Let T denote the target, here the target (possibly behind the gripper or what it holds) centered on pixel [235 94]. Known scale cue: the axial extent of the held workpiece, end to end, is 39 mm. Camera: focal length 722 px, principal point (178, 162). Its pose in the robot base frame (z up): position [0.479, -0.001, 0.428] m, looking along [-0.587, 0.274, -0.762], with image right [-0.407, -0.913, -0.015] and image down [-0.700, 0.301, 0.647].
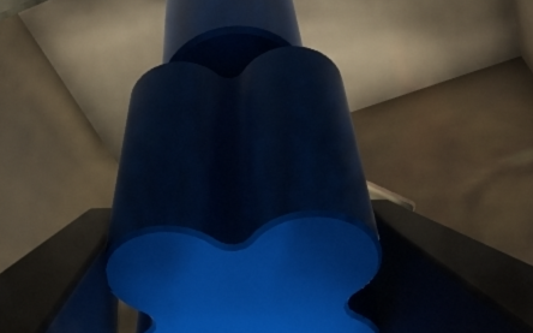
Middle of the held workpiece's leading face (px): (241, 139)
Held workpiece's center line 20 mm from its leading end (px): (244, 217)
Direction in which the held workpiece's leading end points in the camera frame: [0.04, -0.64, 0.77]
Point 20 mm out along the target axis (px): (240, 161)
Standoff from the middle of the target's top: 13.2 mm
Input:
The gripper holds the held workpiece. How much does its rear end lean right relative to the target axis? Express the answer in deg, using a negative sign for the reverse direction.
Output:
-2
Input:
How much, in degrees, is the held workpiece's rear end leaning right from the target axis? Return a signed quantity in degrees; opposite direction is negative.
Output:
-2
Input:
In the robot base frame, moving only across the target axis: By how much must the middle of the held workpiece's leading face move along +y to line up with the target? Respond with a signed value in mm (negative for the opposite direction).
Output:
0.3
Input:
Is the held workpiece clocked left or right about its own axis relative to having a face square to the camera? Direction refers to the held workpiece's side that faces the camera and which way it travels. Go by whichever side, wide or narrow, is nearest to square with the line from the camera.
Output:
Left
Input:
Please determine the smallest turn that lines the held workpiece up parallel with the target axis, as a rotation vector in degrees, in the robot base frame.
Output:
[1, -1, 0]
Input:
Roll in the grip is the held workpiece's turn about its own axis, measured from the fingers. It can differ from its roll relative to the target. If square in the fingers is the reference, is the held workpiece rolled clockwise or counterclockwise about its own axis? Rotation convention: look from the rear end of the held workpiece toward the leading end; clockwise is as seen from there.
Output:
Counterclockwise
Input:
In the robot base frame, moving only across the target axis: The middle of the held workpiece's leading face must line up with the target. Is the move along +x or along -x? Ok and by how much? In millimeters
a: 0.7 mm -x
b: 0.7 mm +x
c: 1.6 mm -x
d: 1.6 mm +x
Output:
b
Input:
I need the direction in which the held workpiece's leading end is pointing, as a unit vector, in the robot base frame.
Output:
[-0.02, -0.02, -1.00]
